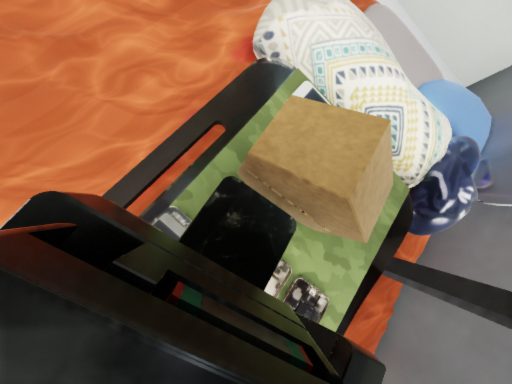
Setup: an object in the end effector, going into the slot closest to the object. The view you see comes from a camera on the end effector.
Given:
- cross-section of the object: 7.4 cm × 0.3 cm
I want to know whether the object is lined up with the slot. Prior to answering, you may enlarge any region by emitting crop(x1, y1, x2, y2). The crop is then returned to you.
crop(130, 80, 330, 280)
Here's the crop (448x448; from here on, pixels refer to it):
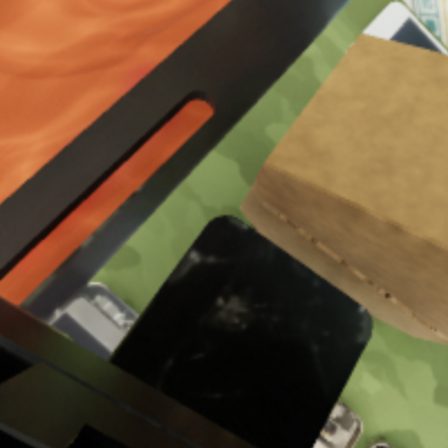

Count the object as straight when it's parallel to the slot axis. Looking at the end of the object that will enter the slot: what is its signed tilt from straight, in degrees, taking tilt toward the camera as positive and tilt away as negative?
-2°

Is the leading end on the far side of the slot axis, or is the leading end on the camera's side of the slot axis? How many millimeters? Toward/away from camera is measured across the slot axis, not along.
Unclear from this view: somewhere between 12.0 mm to the camera's side and 1.0 mm to the far side. I'd look again from closer, or from another side.

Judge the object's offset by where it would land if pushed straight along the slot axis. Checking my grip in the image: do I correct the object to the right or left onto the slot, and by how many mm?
Right, 19.5 mm

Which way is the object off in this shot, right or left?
It's off to the left.

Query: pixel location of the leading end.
(303, 264)

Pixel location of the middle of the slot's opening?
(359, 274)

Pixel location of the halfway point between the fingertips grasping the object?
(187, 447)

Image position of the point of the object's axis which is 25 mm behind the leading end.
(267, 322)

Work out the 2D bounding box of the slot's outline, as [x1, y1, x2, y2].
[276, 212, 438, 331]

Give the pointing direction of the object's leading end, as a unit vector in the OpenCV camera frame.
[0.53, -0.81, 0.25]

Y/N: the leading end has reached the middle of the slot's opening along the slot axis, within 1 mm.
no

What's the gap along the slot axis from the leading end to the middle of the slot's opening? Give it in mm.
8.5 mm

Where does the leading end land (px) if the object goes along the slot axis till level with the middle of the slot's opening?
(315, 246)

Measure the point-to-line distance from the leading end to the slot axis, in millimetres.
19.6 mm
